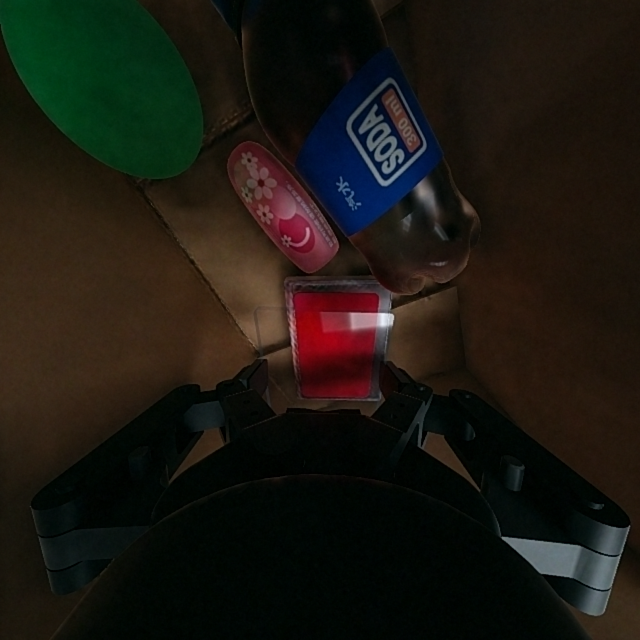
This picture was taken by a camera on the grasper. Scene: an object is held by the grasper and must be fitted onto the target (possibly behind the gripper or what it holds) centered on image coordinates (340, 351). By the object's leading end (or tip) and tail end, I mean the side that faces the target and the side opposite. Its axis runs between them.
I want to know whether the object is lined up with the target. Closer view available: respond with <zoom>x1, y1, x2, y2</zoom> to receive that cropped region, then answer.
<zoom>130, 220, 410, 500</zoom>
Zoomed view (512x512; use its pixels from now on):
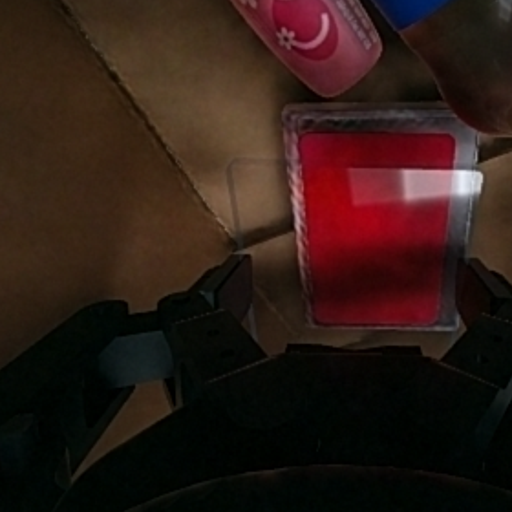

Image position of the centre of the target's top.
(384,240)

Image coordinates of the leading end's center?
(355,303)

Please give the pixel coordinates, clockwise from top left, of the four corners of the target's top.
(289,120), (486,116), (454,329), (311,328)

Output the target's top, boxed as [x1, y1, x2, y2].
[289, 116, 486, 329]

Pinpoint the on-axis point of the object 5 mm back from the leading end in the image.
(355,313)

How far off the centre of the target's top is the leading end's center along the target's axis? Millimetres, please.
33.7 mm

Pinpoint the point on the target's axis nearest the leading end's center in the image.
(389,291)

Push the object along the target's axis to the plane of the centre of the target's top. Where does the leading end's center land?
(356,251)

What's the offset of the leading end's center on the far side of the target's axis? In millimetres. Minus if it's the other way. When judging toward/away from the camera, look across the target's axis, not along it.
6.1

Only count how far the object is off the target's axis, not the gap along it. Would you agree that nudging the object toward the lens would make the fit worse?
No

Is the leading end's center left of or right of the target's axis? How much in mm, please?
Left, 13.7 mm

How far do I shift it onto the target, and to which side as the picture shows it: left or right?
13.7 mm to the right

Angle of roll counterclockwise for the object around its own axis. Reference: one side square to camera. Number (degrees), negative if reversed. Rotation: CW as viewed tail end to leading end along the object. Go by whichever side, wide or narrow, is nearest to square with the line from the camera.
-1

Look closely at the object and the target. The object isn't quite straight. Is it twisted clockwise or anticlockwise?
clockwise

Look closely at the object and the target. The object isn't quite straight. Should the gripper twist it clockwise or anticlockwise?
anticlockwise

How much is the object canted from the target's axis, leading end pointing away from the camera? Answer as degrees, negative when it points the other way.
0
